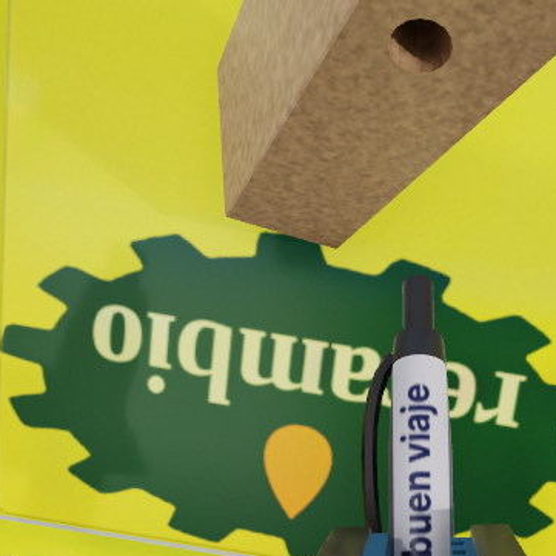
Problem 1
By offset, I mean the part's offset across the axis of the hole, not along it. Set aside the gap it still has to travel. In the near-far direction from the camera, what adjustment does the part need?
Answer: Move it nearer the camera.
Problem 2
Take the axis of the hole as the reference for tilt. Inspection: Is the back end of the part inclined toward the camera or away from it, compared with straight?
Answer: The back end is inclined 14° toward the camera.
